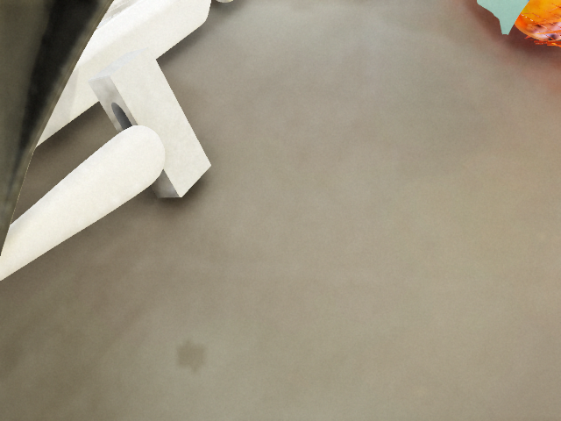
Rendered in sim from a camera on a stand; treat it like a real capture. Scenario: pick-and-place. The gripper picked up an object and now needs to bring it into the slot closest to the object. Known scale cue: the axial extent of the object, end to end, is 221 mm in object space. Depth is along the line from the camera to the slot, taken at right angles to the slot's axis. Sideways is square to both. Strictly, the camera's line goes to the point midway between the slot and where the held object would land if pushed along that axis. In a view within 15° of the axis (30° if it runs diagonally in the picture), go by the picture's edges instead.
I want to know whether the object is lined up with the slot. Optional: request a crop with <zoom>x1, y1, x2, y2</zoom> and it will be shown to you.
<zoom>30, 50, 270, 290</zoom>
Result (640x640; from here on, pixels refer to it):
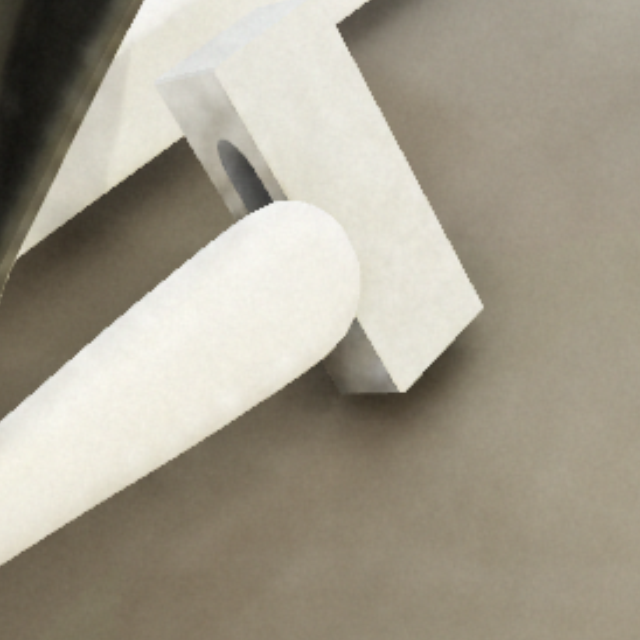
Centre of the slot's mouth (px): (262, 208)
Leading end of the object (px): (347, 243)
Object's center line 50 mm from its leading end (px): (64, 453)
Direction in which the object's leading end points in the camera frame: [0.49, -0.55, 0.67]
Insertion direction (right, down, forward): [0.46, -0.63, 0.63]
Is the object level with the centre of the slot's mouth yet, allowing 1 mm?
Yes
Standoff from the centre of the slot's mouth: 0.7 mm
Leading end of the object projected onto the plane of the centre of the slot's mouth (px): (350, 240)
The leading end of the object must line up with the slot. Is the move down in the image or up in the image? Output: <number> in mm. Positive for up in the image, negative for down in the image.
10.8
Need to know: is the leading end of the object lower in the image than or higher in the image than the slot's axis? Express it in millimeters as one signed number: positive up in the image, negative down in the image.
-10.8
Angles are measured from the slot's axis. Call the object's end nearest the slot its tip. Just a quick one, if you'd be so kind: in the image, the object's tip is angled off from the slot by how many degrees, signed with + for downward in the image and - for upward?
+5°
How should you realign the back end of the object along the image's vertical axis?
Tilt it down
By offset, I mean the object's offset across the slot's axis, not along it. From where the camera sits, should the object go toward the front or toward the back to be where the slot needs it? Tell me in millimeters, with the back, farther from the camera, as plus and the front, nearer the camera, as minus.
+10.1 mm
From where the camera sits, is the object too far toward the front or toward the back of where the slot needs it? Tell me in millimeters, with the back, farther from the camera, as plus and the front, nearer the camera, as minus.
-10.1 mm
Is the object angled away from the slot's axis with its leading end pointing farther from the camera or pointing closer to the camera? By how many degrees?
Farther, 2°
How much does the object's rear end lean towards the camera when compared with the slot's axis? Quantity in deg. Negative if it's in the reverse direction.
2
